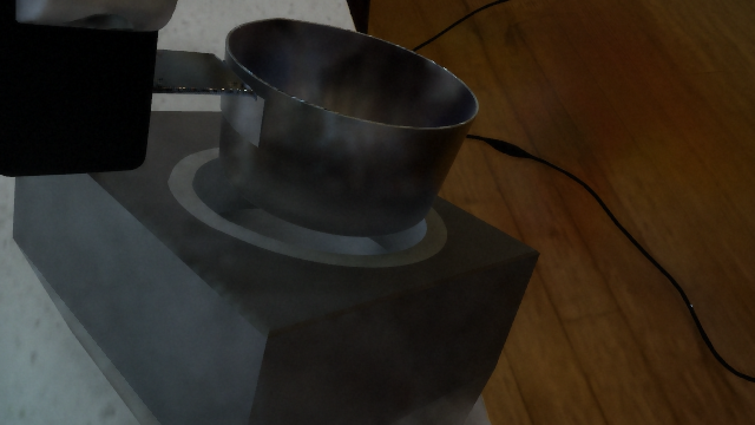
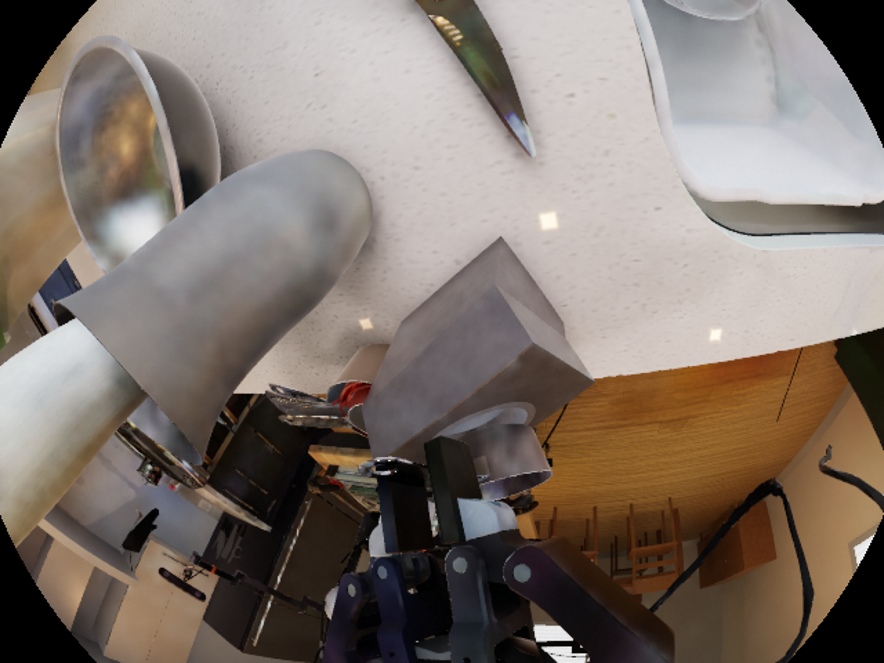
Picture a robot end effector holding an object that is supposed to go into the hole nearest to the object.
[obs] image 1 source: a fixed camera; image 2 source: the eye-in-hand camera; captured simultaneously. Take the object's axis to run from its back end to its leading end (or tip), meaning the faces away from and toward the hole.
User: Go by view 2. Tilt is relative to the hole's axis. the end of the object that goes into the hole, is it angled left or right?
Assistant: right

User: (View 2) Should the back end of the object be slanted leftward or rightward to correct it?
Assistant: It should be slanted rightward.

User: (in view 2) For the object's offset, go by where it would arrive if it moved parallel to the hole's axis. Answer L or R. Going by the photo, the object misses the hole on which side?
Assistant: R

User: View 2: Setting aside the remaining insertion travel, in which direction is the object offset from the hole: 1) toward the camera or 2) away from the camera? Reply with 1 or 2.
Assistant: 2

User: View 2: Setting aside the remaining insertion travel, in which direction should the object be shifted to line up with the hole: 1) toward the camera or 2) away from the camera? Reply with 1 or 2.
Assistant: 1

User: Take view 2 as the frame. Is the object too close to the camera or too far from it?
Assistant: Too far
